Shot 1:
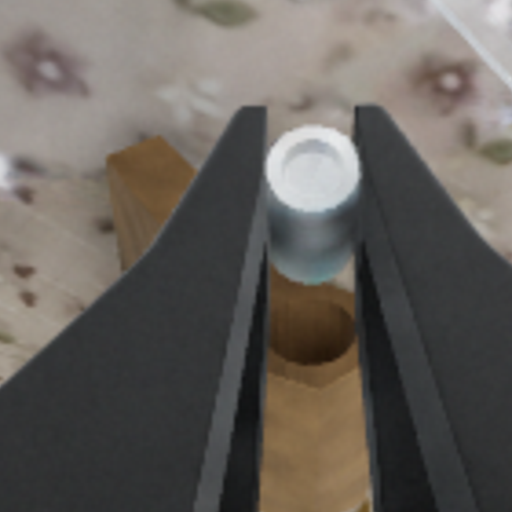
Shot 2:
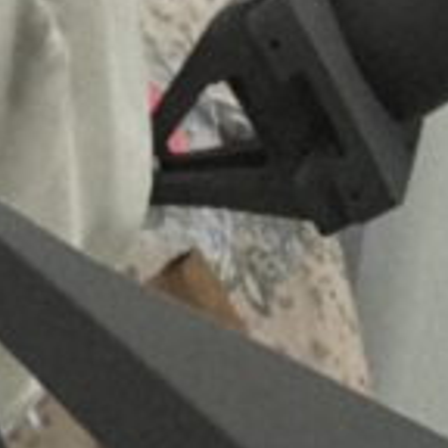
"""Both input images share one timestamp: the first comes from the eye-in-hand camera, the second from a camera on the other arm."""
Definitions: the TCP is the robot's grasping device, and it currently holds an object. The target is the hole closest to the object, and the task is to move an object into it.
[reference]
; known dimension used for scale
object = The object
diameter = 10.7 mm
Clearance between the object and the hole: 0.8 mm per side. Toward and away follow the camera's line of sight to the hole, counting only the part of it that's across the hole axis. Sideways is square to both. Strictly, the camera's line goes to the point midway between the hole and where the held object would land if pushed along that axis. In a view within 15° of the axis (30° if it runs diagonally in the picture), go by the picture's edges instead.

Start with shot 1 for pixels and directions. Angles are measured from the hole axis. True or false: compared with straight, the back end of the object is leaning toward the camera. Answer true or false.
true
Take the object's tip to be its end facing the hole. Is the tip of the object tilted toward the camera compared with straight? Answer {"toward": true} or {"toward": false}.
{"toward": false}
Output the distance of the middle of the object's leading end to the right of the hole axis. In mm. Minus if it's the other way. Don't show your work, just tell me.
0
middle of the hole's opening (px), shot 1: (310, 330)
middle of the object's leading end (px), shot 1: (309, 246)
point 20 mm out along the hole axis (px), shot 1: (312, 230)
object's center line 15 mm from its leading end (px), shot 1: (311, 209)
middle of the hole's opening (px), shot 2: (176, 263)
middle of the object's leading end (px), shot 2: (151, 224)
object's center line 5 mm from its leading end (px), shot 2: (149, 211)
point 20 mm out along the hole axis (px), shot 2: (147, 216)
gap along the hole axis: 17 mm
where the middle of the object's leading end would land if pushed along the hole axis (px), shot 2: (175, 264)
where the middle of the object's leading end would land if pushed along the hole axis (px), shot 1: (308, 328)
